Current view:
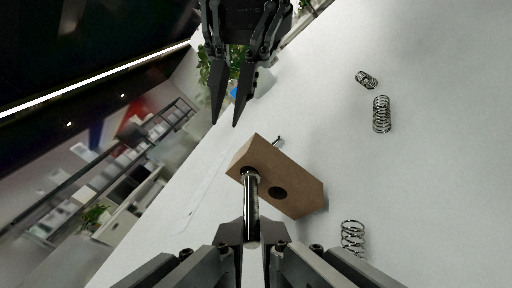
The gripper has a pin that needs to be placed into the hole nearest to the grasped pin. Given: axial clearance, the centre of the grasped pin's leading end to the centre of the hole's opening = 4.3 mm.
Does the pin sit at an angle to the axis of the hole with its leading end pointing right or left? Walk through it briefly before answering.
Leading end at (250, 177)
50 mm back along its center line: (251, 233)
If it were straight, that would be at (230, 230)
The difference has a component of 20.3 px right
At about 1.5 px/mm, that's 20.3 / 1.5 = 13.5 mm
Its rear end leans asin(13.5 / 50) = 16° that way, so its leading end points left
So: Left
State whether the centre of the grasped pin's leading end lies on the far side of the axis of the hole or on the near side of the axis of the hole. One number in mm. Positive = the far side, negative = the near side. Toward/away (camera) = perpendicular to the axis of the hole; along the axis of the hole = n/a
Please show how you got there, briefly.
Leading end at (250, 177), hole at (249, 173)
Gap along the axis ≈ 4.3 mm
Pushed straight in, it lands at (251, 173)
Its miss has a component of 0.8 px to the near side
Scale that way ≈ 0.77 px/mm
Offset = 0.8 / 0.77 = 1.0 mm
So: -1.0
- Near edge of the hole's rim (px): (251, 166)
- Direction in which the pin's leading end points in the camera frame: [-0.03, -0.61, 0.79]
